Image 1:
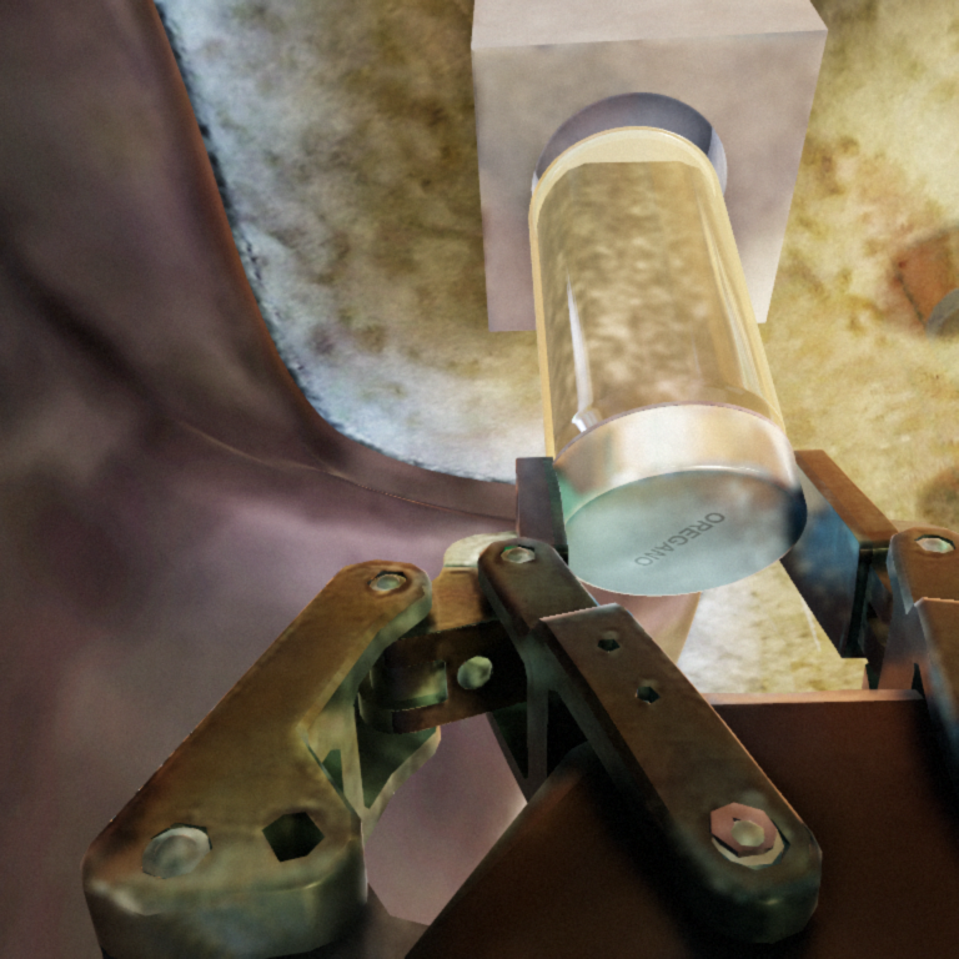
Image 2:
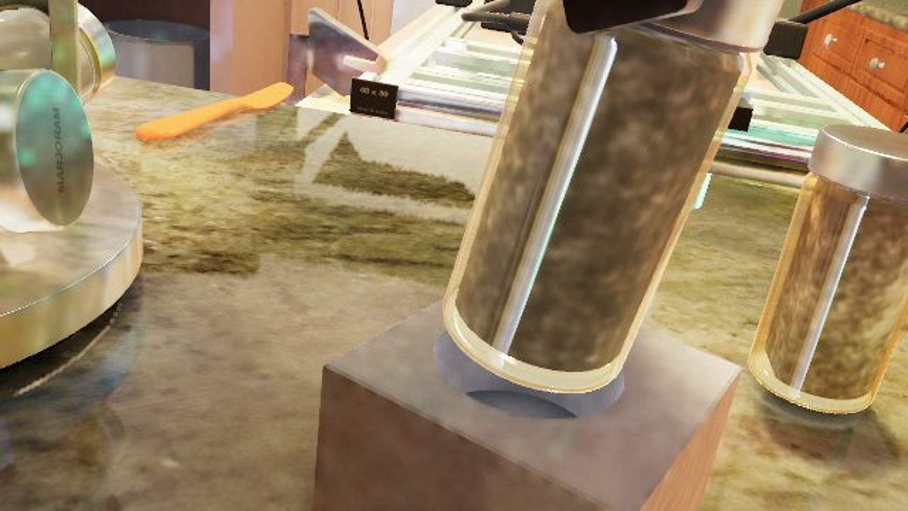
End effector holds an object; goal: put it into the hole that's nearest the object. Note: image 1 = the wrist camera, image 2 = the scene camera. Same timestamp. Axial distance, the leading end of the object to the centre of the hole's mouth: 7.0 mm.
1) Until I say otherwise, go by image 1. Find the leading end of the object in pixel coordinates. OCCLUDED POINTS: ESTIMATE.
x=622, y=204
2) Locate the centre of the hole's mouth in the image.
x=628, y=188
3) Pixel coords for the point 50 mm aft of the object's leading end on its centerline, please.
x=648, y=363
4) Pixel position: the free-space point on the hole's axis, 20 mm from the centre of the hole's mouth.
x=636, y=233
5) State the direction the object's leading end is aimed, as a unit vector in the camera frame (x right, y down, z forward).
[-0.02, -0.82, 0.57]
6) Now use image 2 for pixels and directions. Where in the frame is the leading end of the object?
x=529, y=339
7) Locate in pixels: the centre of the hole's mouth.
x=528, y=362
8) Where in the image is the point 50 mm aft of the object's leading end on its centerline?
x=601, y=145
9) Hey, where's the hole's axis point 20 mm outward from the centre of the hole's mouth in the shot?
x=542, y=288
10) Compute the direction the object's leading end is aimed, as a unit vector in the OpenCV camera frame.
[-0.26, 0.86, 0.44]
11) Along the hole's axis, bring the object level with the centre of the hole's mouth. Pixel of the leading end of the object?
x=524, y=365
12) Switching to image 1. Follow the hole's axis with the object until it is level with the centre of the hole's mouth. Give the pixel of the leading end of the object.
x=619, y=189
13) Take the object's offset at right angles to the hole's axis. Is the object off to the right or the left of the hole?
It's off to the left.
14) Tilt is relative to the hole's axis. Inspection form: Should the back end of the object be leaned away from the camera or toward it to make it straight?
The back end should be leaned 8.7° toward the camera.
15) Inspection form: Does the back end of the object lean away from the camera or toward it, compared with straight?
The back end leans 8.7° away from the camera.
